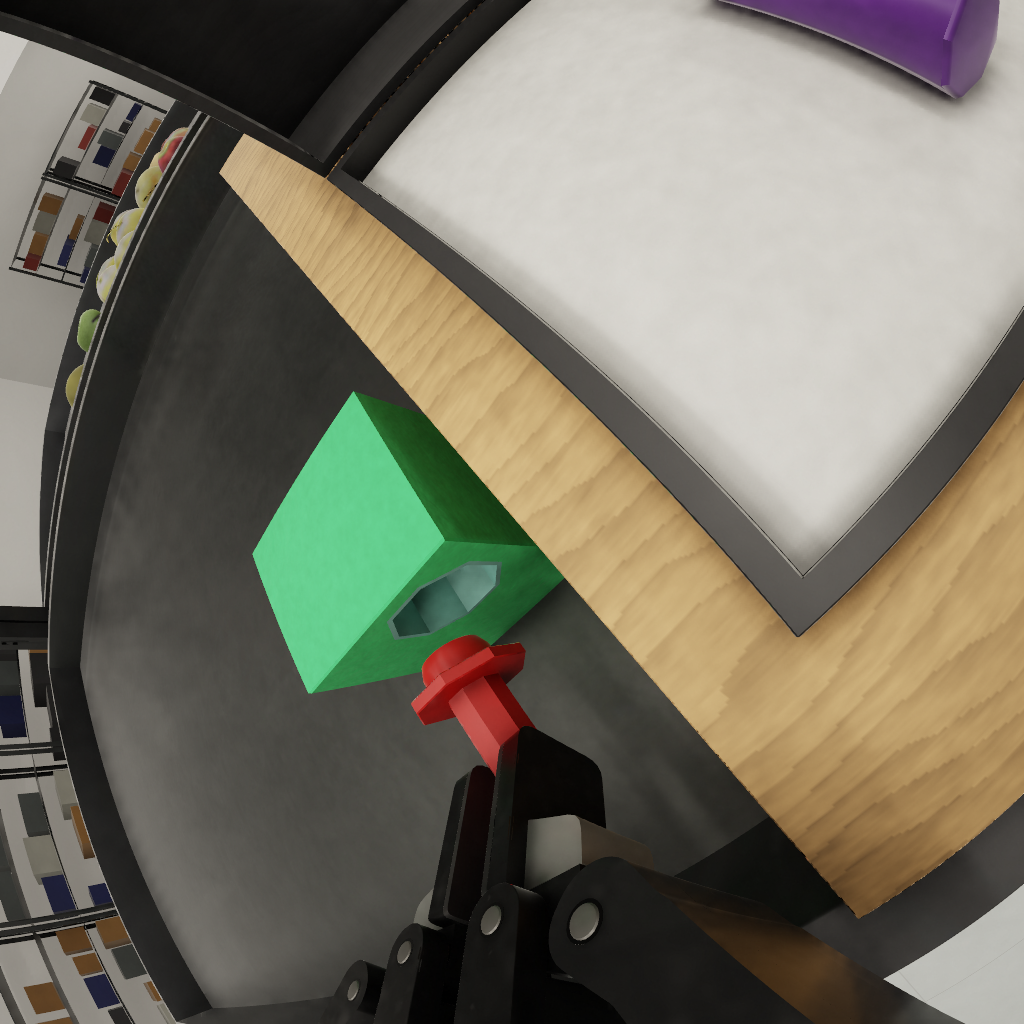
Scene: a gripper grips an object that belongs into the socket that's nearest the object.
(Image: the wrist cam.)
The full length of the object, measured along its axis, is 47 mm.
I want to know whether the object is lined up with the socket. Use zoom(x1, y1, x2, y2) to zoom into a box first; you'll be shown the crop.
zoom(230, 490, 510, 770)
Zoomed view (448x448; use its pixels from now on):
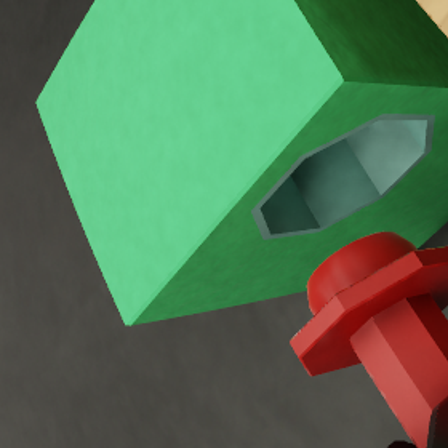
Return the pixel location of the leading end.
(353, 262)
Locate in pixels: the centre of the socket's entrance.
(347, 179)
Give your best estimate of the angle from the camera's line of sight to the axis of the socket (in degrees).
69
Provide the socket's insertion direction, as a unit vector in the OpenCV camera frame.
[-0.54, -0.73, 0.43]
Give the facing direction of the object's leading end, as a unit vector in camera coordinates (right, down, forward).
[-0.54, -0.68, 0.49]
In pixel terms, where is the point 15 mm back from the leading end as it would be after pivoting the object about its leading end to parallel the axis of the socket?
(406, 347)
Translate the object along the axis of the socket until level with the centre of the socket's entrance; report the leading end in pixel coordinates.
(307, 185)
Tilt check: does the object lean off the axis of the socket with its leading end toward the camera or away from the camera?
away
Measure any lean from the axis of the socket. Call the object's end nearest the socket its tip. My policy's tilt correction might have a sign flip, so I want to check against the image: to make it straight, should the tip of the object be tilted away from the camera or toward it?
The tip should be tilted toward the camera.
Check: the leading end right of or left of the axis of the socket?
left
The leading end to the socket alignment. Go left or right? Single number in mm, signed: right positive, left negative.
5.9
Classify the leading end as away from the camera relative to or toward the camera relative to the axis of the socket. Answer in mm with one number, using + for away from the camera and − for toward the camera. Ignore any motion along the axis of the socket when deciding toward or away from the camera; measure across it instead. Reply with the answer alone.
-6.3
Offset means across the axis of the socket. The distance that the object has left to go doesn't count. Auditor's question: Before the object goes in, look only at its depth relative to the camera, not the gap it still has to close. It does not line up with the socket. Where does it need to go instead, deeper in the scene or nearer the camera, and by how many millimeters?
Deeper in the scene, 6.3 mm
